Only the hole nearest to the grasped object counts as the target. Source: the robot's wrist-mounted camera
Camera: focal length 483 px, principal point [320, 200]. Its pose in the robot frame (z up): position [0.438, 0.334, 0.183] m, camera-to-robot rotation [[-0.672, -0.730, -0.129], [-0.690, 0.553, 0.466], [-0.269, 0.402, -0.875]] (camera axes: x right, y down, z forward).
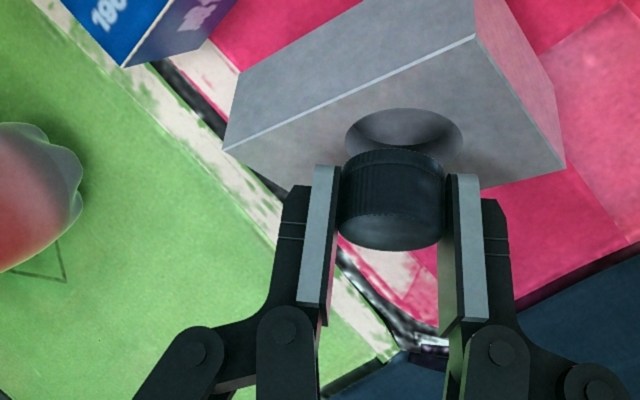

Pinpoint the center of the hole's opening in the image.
[402, 145]
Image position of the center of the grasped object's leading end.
[392, 173]
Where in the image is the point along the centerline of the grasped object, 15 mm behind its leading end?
[390, 224]
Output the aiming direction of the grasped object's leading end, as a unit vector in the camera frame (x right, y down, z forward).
[0.10, -0.90, 0.42]
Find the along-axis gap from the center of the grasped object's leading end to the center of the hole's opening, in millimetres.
8.1 mm
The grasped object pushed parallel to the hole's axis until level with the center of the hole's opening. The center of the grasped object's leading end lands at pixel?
[393, 149]
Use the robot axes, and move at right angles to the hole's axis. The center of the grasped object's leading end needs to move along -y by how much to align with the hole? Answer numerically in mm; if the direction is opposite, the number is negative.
3.0
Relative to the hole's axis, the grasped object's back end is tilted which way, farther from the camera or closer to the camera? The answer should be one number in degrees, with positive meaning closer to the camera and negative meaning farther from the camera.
-3
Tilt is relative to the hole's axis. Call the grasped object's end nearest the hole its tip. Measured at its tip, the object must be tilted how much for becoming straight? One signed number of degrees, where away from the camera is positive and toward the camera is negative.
+3°
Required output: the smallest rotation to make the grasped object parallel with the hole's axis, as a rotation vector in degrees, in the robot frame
[2, 2, 1]
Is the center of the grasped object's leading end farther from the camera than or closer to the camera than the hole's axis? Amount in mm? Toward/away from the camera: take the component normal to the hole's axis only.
farther, 2.1 mm
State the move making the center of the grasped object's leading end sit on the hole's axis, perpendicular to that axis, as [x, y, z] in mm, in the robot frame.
[-0.5, -3.0, 1.0]
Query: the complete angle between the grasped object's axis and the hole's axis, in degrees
3 deg
